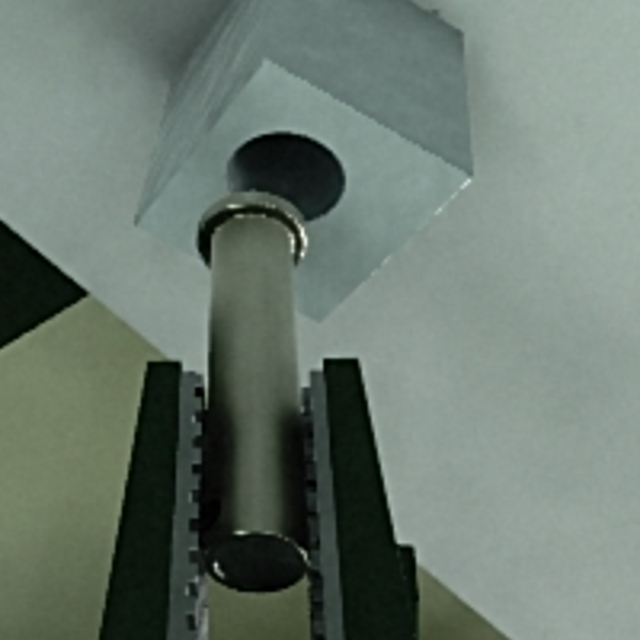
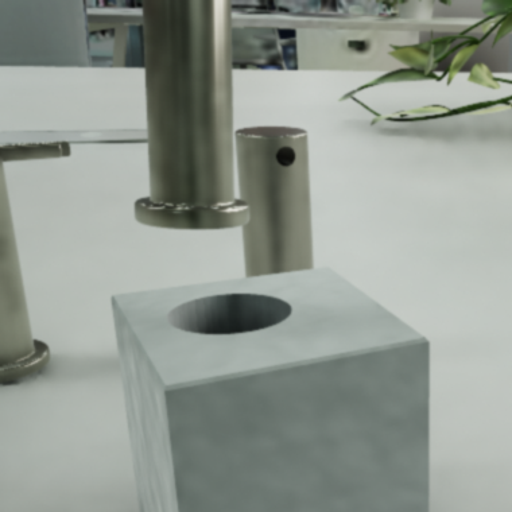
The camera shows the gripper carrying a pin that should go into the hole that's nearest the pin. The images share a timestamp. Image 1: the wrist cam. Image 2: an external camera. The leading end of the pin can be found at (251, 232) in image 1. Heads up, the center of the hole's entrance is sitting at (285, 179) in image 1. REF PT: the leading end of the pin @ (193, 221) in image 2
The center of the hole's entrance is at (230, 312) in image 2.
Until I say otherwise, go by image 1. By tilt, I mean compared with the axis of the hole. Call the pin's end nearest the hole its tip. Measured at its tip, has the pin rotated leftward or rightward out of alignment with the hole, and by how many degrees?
Leftward, 6°

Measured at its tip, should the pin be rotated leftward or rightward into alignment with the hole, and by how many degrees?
Rightward, 6°

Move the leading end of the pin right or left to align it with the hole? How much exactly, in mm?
right, 4.6 mm

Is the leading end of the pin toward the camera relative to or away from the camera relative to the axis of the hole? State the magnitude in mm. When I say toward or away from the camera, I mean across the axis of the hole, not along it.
toward, 2.0 mm

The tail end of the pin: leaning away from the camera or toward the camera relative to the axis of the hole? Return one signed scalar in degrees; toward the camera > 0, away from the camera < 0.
2

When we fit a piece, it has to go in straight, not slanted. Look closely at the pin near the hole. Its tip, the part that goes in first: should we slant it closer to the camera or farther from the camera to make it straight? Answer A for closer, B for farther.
A
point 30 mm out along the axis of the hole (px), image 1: (270, 296)
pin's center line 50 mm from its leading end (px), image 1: (254, 473)
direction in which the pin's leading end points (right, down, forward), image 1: [0.07, -0.62, 0.78]
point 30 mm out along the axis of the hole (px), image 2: (216, 145)
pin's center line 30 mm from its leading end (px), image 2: (188, 37)
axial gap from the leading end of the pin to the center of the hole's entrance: 17.4 mm
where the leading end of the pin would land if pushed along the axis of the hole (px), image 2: (202, 317)
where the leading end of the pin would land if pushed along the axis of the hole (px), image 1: (260, 167)

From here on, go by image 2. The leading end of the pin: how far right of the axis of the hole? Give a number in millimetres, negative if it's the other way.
-4.8

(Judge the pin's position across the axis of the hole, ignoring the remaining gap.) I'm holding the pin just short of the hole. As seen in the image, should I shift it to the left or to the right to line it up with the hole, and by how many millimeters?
To the right, 4.8 mm

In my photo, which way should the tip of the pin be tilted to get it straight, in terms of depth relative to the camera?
Away from the camera

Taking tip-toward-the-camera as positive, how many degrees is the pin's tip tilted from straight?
5 degrees

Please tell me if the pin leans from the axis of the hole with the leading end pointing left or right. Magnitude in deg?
left, 4°
